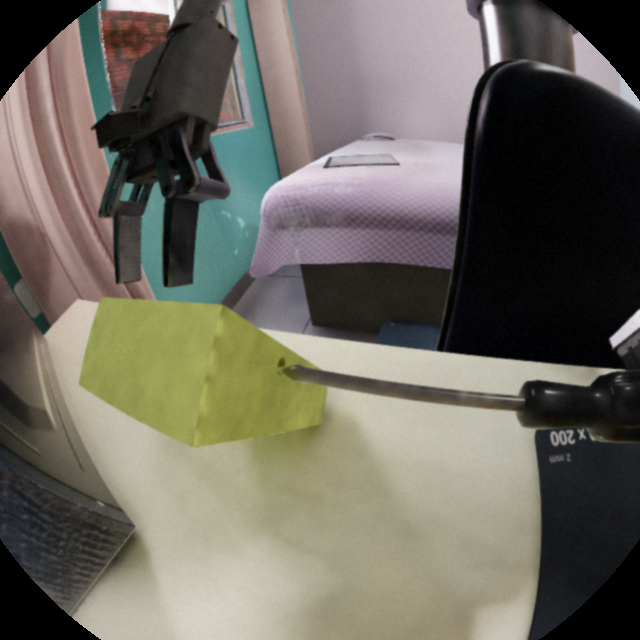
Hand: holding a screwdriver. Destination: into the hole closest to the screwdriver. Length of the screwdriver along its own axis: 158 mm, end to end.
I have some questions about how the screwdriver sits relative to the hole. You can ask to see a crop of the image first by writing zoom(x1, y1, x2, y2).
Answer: zoom(210, 270, 380, 440)
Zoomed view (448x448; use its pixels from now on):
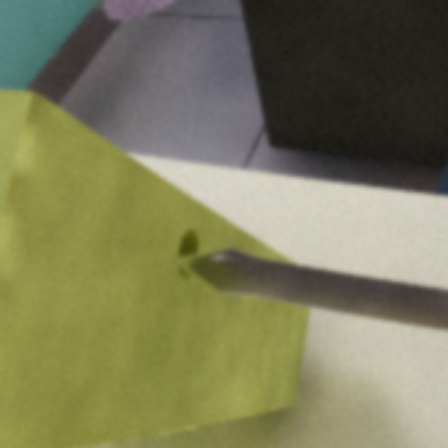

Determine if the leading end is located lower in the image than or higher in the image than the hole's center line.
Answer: Lower

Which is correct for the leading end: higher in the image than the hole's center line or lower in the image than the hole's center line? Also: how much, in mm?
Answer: 1 mm lower

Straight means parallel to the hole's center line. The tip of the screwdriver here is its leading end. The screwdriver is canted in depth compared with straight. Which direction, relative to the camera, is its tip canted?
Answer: Away from the camera

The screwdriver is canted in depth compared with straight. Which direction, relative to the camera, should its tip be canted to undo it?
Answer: Toward the camera

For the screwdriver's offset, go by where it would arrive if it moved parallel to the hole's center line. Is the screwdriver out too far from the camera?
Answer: No

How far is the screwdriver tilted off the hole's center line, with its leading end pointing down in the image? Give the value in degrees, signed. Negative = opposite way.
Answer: -2
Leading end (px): (166, 258)
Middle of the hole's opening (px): (188, 254)
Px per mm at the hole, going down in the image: 8.6
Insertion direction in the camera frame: [-0.96, -0.08, 0.27]
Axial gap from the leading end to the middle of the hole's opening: 2 mm
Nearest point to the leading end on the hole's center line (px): (203, 256)
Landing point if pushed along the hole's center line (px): (149, 255)
